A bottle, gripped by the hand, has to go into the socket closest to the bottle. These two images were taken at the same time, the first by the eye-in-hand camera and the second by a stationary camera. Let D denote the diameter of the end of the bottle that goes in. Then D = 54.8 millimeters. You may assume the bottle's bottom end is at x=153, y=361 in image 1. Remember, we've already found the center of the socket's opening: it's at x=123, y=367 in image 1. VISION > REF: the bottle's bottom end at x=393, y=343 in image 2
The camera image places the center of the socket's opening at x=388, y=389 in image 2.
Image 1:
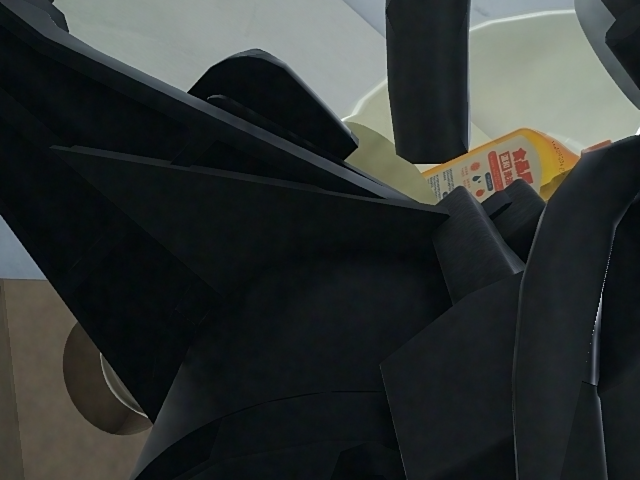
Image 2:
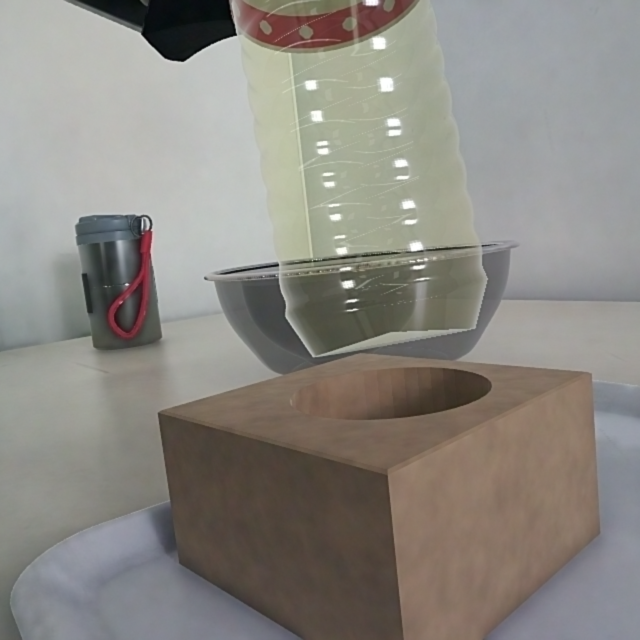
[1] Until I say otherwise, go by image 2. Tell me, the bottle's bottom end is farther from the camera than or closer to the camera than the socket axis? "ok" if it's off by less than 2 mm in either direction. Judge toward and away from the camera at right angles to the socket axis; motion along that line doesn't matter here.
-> closer
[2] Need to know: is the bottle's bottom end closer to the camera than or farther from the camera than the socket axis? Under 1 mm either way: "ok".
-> closer
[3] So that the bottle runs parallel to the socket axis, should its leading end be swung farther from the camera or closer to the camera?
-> farther
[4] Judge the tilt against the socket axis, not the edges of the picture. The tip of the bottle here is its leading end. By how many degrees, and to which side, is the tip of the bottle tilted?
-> 5° to the right
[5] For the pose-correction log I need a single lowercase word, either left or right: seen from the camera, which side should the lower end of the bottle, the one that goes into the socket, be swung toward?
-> left
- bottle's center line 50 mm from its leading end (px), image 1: x=216, y=320
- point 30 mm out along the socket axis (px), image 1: x=170, y=349
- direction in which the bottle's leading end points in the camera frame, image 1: [-0.64, 0.43, 0.63]
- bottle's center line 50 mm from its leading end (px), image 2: x=360, y=165
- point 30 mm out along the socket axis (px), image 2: x=378, y=283
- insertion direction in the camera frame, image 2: [0.11, 0.99, 0.12]
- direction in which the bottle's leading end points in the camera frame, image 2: [0.17, 0.98, -0.07]
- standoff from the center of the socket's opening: 13.7 mm
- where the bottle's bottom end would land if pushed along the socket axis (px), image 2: x=397, y=392
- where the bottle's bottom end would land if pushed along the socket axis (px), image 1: x=132, y=369
